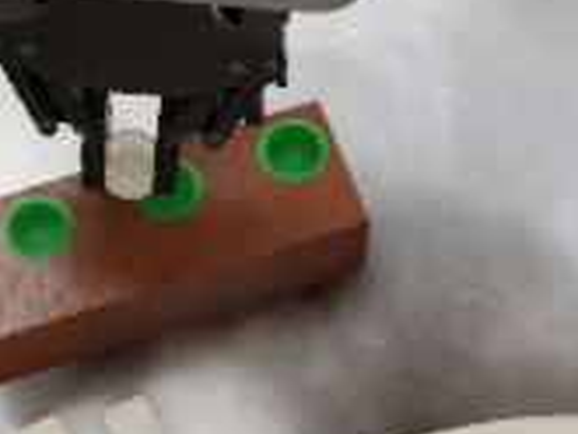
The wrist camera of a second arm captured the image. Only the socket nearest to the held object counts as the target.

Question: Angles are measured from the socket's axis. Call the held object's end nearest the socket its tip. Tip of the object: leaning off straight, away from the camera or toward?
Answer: Away

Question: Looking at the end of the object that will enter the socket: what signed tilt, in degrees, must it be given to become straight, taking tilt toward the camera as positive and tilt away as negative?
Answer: 10°

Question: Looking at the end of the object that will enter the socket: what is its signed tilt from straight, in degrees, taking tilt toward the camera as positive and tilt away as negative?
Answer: -10°

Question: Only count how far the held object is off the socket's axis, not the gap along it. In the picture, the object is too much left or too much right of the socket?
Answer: Too much left

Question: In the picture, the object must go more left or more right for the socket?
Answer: More right
